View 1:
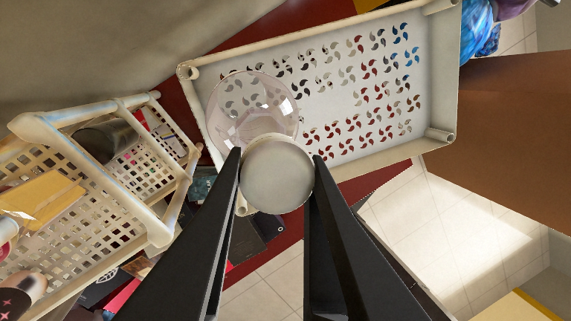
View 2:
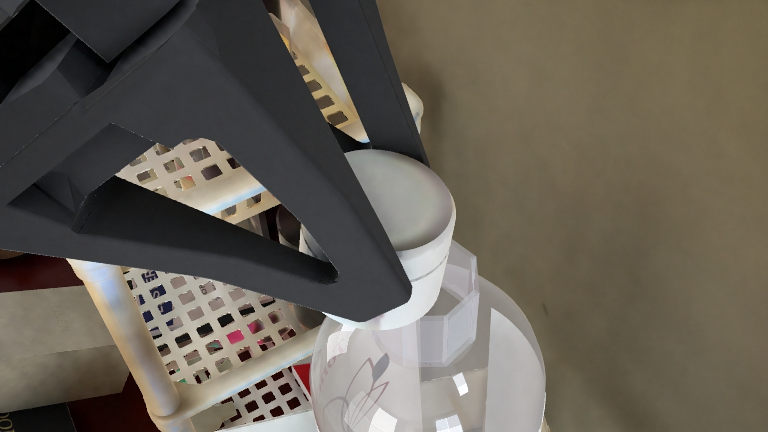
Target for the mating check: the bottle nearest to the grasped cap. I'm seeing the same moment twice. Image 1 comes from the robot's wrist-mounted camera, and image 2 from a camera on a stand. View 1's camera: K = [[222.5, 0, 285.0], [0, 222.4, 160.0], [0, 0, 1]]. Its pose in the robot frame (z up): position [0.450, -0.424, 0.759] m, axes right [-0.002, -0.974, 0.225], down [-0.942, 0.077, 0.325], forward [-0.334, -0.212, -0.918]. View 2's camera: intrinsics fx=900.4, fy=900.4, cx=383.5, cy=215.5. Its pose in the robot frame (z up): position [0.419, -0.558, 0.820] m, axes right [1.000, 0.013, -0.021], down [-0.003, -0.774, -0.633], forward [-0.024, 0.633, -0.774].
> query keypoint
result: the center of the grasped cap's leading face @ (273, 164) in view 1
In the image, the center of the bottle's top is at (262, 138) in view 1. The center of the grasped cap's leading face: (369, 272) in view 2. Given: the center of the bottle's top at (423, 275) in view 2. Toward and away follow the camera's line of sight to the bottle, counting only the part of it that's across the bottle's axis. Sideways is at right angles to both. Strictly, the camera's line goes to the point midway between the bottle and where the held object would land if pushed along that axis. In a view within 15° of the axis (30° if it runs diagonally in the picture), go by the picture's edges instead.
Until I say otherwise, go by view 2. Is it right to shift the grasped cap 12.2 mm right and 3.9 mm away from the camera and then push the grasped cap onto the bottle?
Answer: Not yet. Tilt the grasped cap's back end 9° left and 5° toward the camera, pivoting on its leading end. Then make that move, and push it straight on.
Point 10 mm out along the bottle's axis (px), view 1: (265, 143)
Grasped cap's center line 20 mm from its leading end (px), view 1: (276, 174)
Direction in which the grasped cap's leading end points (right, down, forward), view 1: [-0.13, -0.18, 0.98]
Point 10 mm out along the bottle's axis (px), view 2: (424, 248)
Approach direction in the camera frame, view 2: [0.02, 0.63, 0.77]
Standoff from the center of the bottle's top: 6.7 mm
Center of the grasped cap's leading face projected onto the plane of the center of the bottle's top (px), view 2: (370, 289)
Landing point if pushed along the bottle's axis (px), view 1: (270, 160)
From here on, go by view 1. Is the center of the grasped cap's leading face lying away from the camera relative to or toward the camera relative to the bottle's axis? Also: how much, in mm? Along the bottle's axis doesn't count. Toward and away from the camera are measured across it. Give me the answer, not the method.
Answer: Away, 12.7 mm
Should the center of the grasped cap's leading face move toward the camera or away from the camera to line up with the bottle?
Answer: Toward
